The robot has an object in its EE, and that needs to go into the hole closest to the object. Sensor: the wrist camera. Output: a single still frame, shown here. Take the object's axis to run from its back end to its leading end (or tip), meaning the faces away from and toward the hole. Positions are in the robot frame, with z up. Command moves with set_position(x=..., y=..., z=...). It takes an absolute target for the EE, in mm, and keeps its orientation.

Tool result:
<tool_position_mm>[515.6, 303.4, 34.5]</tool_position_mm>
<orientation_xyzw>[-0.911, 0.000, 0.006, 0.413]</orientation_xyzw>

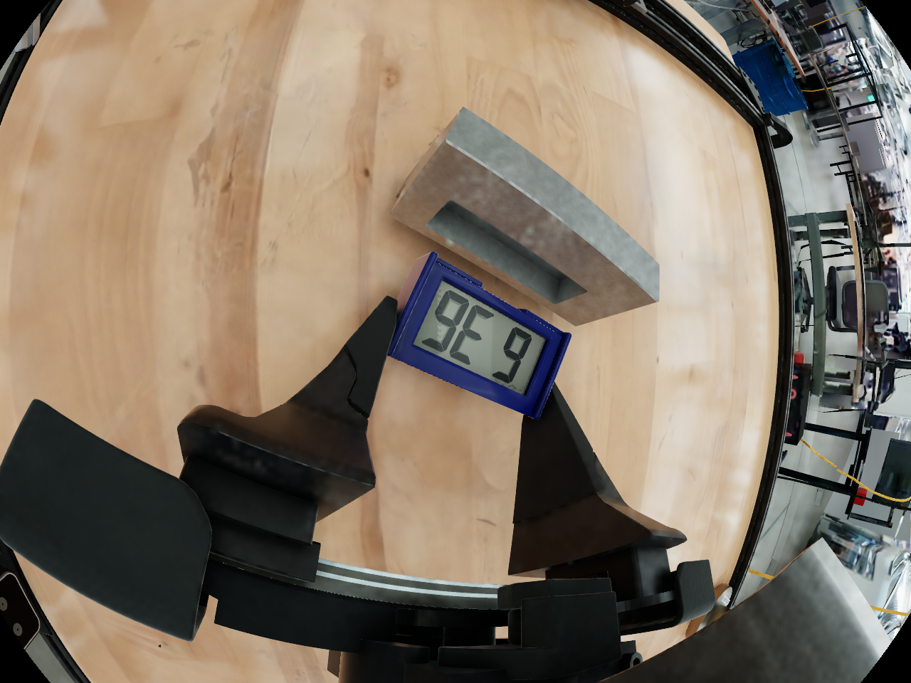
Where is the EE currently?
[515.6, 303.4, 34.5]
